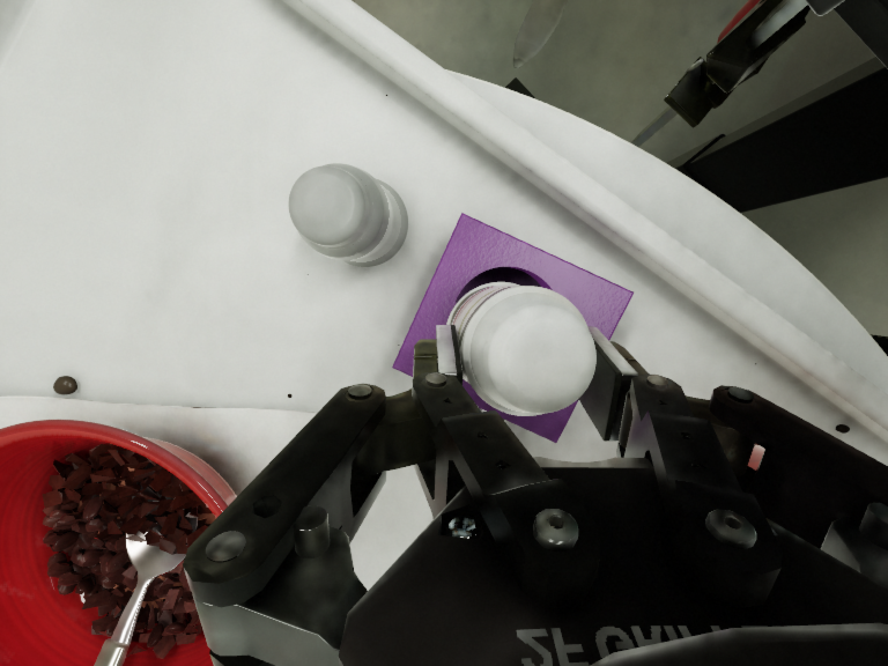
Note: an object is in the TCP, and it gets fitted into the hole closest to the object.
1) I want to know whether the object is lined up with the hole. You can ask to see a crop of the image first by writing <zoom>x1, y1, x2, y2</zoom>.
<zoom>410, 230, 630, 450</zoom>
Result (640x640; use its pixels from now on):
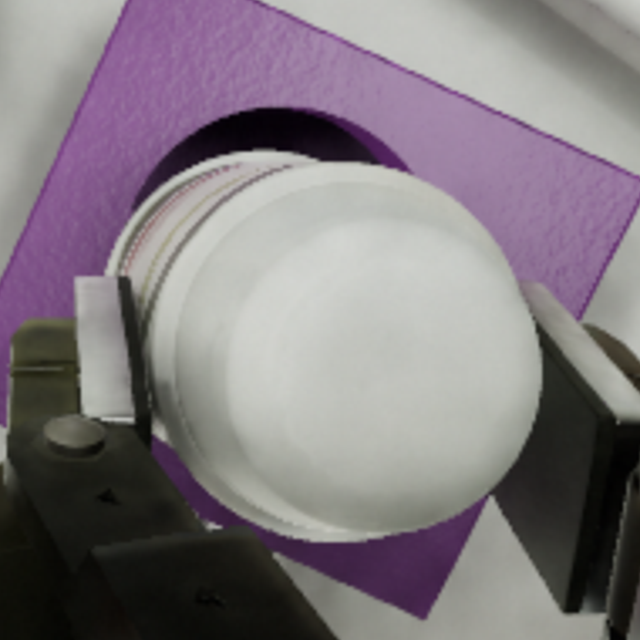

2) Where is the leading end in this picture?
(259, 312)

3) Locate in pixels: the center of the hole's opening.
(279, 267)

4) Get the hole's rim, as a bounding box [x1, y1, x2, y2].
[121, 107, 440, 423]

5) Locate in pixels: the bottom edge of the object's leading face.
(258, 470)

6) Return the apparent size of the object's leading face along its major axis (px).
321

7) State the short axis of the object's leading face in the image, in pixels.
314

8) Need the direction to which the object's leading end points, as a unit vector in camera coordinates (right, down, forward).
[-0.05, -0.08, 1.00]

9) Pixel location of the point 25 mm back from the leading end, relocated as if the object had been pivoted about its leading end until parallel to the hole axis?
(271, 340)

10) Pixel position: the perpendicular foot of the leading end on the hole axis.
(283, 272)

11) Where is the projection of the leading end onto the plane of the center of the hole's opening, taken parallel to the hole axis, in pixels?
(256, 305)

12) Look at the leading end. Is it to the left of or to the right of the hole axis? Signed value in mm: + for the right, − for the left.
-3

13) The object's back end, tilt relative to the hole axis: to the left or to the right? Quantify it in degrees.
6° right

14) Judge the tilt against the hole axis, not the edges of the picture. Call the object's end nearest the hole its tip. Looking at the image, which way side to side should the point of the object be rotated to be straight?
Right

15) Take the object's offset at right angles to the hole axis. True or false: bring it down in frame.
False

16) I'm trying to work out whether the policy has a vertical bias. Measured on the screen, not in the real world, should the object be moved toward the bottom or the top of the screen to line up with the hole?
Top

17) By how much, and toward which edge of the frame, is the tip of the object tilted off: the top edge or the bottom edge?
3° toward the bottom edge
